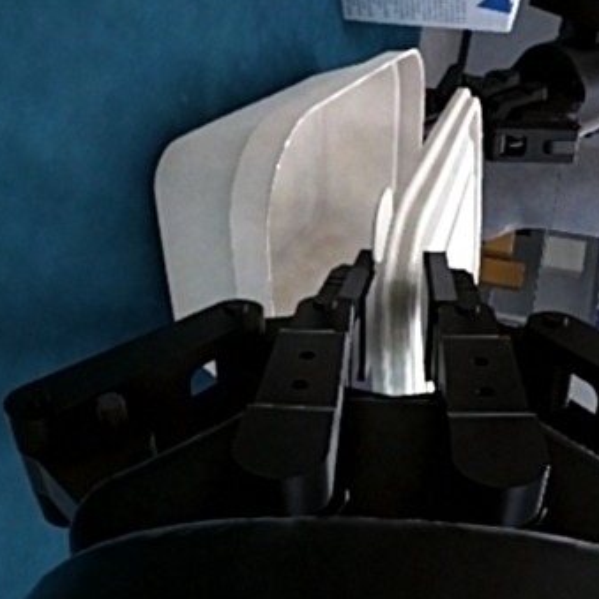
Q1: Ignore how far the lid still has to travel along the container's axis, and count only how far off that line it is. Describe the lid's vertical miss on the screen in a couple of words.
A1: Too far down
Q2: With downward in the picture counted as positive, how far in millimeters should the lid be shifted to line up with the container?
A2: -18.7 mm
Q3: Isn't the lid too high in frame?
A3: No
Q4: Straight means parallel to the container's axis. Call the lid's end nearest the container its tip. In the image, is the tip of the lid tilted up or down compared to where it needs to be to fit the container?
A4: down
